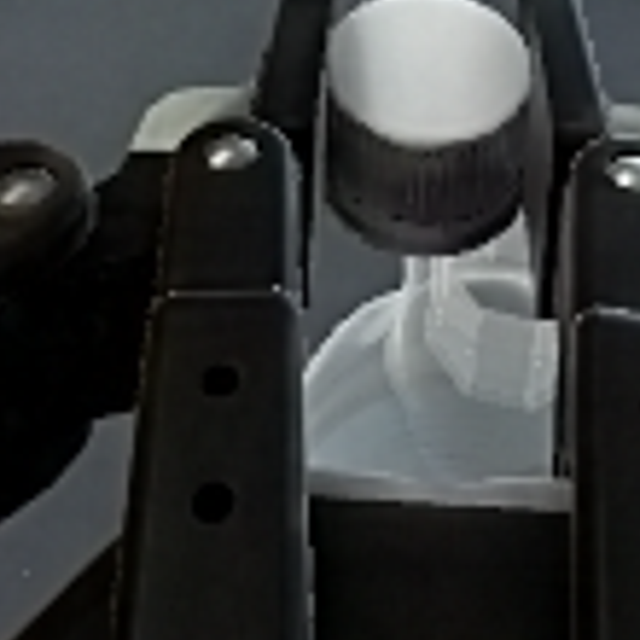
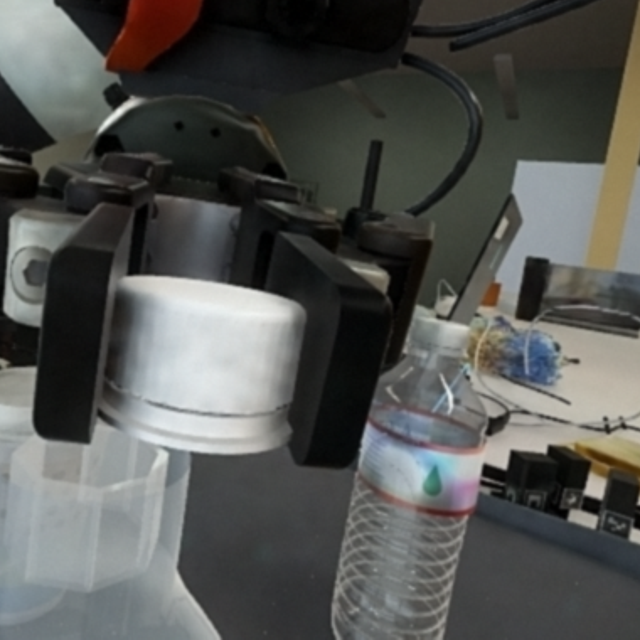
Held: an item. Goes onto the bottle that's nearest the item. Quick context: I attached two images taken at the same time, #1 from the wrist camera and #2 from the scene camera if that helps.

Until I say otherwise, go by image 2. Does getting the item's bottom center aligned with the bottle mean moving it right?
no
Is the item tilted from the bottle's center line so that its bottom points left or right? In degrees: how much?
left, 1 degree
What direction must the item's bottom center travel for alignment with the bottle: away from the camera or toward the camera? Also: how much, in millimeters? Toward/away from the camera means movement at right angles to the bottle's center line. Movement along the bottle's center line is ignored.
away, 4 mm
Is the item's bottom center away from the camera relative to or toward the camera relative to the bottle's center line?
toward
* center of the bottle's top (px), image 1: (518, 251)
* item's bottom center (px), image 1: (421, 163)
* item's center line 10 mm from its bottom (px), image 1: (425, 100)
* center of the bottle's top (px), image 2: (93, 453)
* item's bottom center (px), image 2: (193, 411)
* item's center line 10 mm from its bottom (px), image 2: (204, 338)
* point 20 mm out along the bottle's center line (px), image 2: (109, 314)
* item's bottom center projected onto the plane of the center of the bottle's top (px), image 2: (184, 474)
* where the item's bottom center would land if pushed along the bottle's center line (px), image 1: (416, 218)
